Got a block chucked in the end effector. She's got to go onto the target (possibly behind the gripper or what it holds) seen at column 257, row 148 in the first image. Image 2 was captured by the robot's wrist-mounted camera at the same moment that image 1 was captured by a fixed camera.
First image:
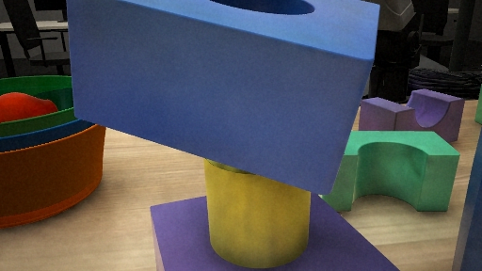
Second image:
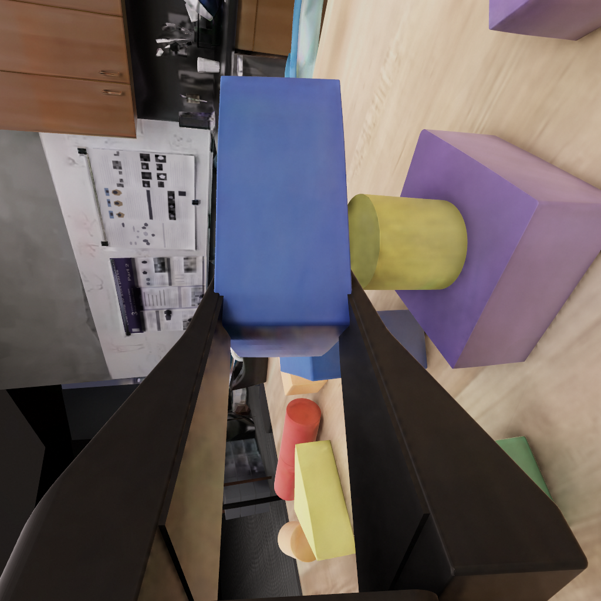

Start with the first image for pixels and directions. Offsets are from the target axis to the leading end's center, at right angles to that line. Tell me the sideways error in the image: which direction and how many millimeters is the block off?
Left, 7.0 mm

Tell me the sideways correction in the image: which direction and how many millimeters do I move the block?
Right, 7.0 mm

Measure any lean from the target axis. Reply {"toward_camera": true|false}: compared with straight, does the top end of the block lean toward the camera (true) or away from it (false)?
{"toward_camera": true}

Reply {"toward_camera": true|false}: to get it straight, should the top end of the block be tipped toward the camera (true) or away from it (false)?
{"toward_camera": false}

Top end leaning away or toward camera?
toward

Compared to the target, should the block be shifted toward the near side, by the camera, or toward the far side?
Toward the near side, 5.6 mm.

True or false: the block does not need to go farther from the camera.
True

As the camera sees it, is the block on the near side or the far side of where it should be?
the far side

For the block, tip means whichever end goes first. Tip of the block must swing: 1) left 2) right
2
